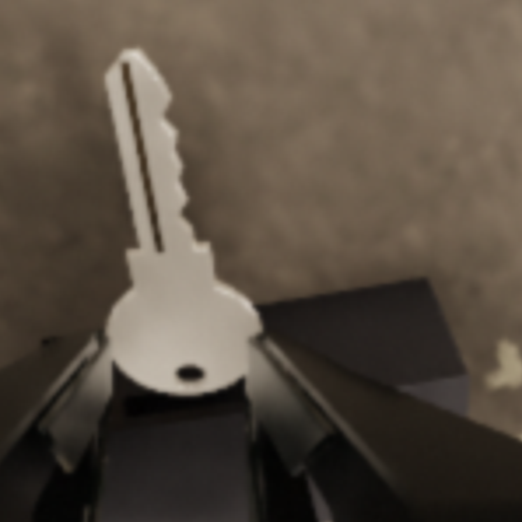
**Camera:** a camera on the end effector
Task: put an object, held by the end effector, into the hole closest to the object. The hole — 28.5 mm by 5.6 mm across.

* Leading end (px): [194, 391]
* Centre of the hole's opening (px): [197, 397]
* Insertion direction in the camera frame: [0.20, 0.79, 0.58]
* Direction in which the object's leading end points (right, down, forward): [0.15, 0.77, 0.62]
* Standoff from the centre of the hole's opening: 8.2 mm
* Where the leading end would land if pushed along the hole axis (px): [203, 424]
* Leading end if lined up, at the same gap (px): [188, 364]
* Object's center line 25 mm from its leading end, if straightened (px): [164, 273]
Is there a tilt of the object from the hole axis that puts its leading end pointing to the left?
Yes
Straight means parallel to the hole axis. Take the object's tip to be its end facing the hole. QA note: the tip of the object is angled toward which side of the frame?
Left
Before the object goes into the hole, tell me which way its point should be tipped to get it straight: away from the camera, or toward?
Toward
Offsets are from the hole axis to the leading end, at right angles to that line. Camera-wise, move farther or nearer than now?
Farther
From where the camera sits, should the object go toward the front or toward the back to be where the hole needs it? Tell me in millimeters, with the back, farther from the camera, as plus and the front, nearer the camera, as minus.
+7.4 mm
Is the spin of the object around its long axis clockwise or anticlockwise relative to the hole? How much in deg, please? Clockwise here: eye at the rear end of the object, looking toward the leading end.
3° clockwise
